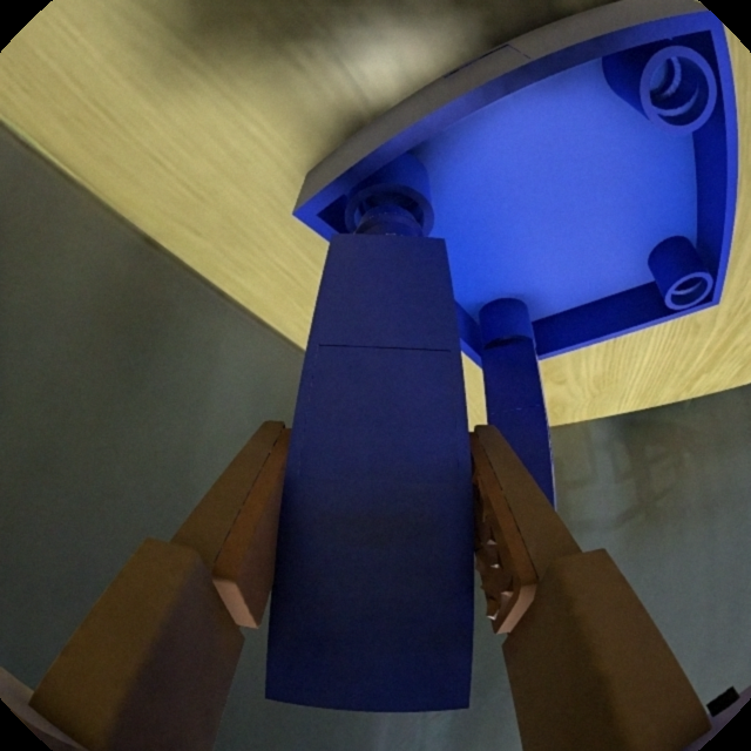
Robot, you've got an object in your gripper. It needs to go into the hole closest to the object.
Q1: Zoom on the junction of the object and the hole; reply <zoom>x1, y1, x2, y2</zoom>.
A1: <zoom>210, 80, 610, 480</zoom>
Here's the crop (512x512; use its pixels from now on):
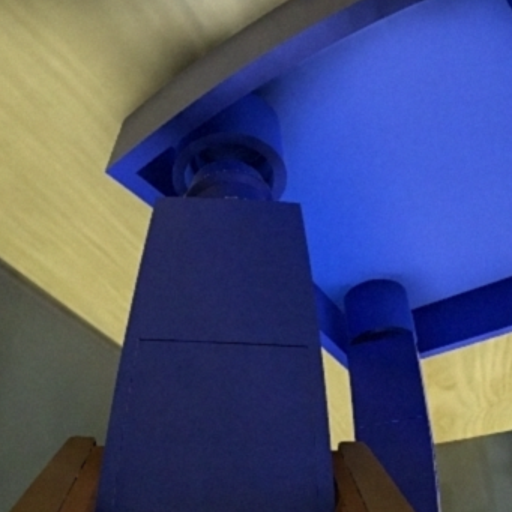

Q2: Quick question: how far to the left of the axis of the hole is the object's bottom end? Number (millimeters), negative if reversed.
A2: 0

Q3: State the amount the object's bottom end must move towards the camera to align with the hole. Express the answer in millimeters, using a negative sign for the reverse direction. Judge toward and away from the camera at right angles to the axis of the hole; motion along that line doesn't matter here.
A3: 0

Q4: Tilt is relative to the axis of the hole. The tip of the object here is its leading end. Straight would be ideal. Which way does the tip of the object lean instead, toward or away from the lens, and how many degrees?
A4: Away from the lens, 6°

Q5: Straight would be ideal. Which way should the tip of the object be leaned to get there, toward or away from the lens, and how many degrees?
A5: Toward the lens, 6°

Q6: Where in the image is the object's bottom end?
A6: (227, 191)

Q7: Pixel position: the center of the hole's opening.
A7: (229, 179)

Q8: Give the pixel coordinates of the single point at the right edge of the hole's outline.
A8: (274, 181)

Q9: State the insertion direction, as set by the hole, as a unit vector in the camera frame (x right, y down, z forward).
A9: [0.05, -0.90, 0.43]

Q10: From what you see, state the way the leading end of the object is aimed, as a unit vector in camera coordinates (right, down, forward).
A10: [0.05, -0.85, 0.53]

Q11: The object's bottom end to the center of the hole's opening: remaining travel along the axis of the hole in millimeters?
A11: 5 mm

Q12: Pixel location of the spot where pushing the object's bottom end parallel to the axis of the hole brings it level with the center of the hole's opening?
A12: (228, 178)

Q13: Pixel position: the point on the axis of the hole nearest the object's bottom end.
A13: (229, 191)
